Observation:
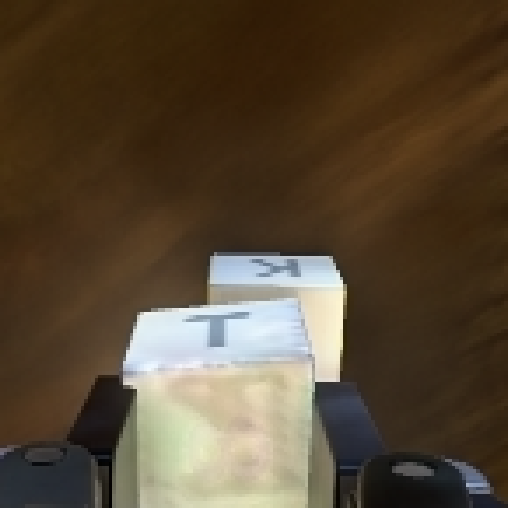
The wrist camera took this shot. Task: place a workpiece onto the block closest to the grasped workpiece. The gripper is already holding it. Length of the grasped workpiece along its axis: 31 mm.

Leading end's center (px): (224, 378)
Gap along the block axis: 27.1 mm

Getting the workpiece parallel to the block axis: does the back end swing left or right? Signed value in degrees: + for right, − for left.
-0.4
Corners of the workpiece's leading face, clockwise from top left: (136, 310), (298, 296), (308, 444), (154, 455)
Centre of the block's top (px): (274, 349)

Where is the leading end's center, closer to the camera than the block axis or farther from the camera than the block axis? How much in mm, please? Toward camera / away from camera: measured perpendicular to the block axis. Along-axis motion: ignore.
Closer, 4.2 mm
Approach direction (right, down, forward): [0.06, -0.33, 0.94]

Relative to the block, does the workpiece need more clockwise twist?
Yes.
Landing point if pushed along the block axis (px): (224, 334)
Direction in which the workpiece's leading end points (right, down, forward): [0.06, -0.34, 0.94]
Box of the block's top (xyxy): [205, 283, 347, 414]

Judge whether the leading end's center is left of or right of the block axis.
Left

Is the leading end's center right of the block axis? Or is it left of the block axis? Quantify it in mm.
Left, 10.5 mm
